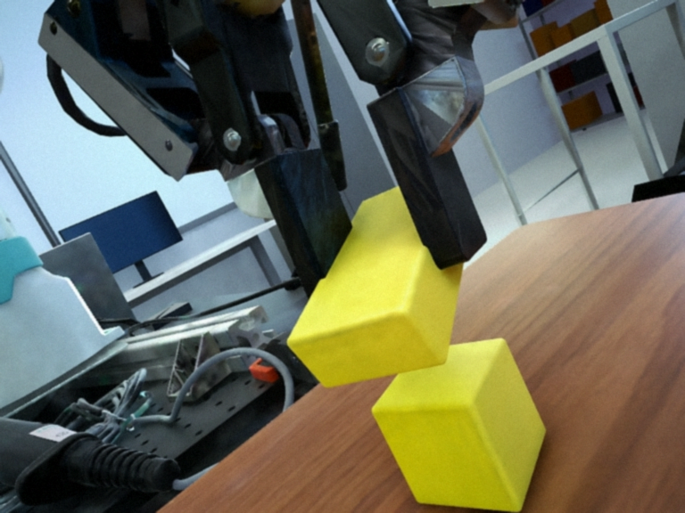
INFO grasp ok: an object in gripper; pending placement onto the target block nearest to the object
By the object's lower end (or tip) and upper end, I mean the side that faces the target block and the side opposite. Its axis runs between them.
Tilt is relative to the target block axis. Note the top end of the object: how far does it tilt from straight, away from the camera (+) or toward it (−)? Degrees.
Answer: -13°
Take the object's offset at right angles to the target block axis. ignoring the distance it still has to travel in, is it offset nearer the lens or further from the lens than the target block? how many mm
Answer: nearer the lens, 1.6 mm
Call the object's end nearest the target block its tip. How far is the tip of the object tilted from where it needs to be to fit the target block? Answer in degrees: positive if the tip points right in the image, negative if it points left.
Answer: +6°
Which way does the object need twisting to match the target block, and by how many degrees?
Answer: Clockwise, 9°
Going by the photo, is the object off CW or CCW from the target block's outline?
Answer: It's off 9° CCW.
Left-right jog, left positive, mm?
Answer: 2.9 mm
